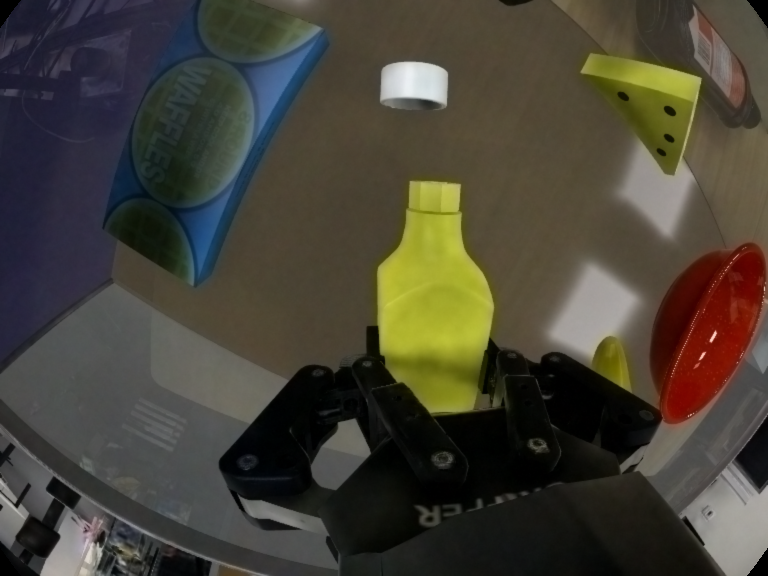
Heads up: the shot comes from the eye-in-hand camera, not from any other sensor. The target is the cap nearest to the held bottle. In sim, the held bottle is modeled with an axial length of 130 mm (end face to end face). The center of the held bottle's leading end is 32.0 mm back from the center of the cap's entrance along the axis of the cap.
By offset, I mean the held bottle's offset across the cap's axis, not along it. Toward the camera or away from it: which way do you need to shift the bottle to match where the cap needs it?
Toward
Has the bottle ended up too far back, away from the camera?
Yes
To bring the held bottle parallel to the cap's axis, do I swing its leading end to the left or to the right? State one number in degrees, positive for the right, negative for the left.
1
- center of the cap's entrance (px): (413, 104)
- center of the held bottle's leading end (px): (435, 182)
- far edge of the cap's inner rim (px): (414, 109)
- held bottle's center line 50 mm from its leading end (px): (429, 293)
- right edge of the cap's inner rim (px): (442, 106)
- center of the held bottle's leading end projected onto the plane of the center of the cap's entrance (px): (439, 107)
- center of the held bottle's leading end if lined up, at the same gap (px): (410, 180)
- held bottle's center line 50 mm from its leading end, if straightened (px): (427, 292)
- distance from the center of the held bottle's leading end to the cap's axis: 11.1 mm
